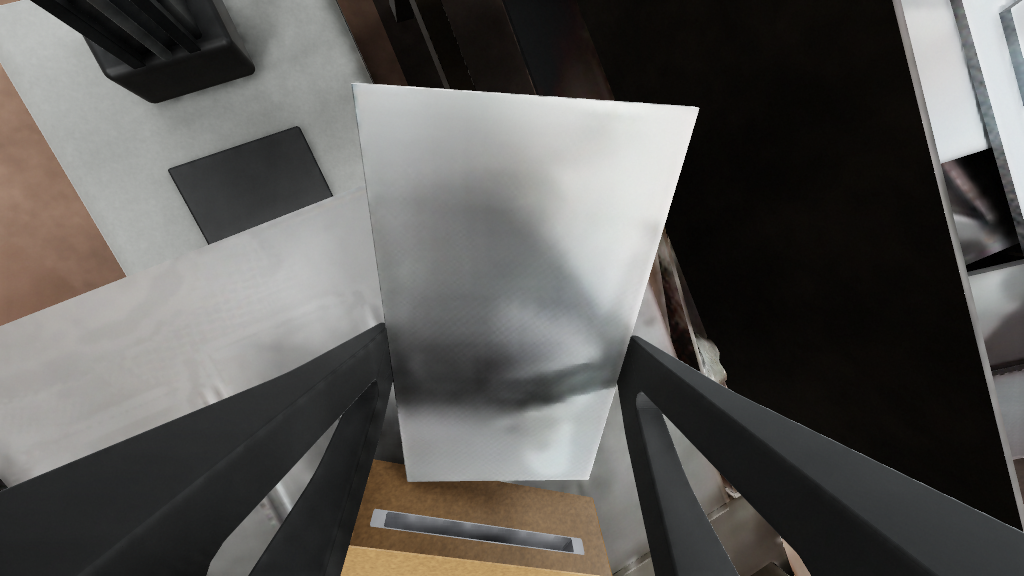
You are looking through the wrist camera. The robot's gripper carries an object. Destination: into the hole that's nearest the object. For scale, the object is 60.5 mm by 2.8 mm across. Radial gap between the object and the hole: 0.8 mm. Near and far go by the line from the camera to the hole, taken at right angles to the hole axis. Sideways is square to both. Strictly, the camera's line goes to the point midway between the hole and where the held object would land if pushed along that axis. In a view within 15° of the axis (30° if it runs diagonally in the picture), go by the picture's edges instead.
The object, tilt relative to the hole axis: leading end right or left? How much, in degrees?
14 deg right
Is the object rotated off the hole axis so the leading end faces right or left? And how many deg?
14 deg right
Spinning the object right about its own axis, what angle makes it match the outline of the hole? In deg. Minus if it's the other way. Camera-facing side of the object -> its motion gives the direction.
0
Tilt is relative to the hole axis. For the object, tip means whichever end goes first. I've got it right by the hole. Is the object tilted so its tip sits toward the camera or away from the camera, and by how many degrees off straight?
Tip away from the camera, 10°
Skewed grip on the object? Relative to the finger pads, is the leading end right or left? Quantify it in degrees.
0 deg
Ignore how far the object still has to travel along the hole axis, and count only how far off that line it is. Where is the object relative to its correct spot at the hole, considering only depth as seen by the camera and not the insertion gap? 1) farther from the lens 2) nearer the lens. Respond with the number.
1
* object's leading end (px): (499, 476)
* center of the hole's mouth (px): (484, 532)
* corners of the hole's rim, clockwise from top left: (387, 511), (571, 538), (574, 552), (383, 527)
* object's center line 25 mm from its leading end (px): (503, 427)
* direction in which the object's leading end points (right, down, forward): [-0.07, 0.85, 0.52]
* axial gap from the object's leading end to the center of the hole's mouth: 0.0098 m
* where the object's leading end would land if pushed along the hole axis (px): (489, 493)
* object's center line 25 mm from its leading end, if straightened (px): (527, 428)
